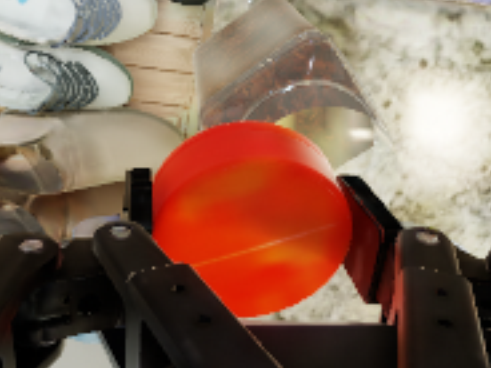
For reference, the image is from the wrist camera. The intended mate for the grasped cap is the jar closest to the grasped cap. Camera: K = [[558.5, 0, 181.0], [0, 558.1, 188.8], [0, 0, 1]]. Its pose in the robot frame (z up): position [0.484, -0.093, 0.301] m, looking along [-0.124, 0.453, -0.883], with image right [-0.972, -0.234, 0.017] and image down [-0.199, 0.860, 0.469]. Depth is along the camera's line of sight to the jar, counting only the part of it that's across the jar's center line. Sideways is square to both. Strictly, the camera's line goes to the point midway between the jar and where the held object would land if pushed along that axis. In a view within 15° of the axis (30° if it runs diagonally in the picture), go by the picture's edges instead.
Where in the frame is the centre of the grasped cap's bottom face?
x=241, y=202

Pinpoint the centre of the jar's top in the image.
x=318, y=181

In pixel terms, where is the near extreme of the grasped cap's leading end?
x=208, y=125

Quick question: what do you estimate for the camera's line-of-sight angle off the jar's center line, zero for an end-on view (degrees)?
31

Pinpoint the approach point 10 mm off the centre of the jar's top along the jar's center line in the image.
x=326, y=196

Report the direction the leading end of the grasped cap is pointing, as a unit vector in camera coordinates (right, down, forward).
[-0.05, -0.54, 0.84]

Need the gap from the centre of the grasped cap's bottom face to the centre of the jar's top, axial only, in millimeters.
8.8

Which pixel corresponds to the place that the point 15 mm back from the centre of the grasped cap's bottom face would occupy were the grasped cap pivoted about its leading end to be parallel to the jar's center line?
x=247, y=228

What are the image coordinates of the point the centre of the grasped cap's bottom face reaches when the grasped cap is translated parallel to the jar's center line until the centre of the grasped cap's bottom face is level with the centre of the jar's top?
x=238, y=188

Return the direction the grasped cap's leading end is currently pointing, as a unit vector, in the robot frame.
[0.05, -0.08, -1.00]

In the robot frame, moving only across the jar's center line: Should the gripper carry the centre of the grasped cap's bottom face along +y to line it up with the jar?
No

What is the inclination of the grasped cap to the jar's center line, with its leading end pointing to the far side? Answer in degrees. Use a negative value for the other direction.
-5

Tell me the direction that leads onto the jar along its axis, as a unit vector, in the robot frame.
[0.00, 0.00, -1.00]

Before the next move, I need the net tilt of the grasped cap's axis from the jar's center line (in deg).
5
